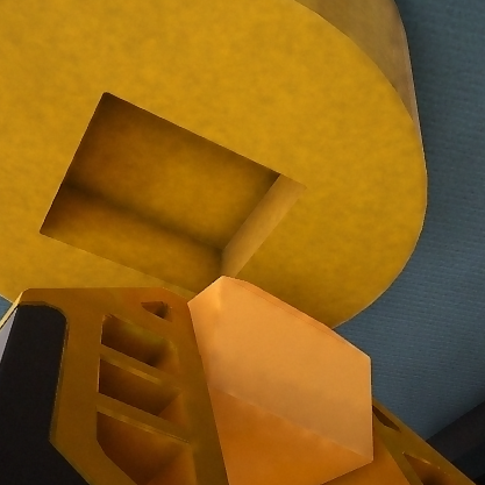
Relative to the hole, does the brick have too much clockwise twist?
Yes.
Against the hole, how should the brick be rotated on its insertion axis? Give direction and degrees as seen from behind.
Anticlockwise 10.4°
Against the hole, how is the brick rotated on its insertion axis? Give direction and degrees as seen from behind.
Clockwise 10.4°
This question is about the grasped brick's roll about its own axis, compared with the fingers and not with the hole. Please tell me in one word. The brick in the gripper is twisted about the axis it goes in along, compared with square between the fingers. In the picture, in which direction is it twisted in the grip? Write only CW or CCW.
CW
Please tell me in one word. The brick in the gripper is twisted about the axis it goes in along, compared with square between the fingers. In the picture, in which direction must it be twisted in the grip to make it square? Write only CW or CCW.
CCW
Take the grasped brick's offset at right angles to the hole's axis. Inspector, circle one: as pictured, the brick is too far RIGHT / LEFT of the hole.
Right
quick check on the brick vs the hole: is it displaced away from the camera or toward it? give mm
away from the camera, 13 mm
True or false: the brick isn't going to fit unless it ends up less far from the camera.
True
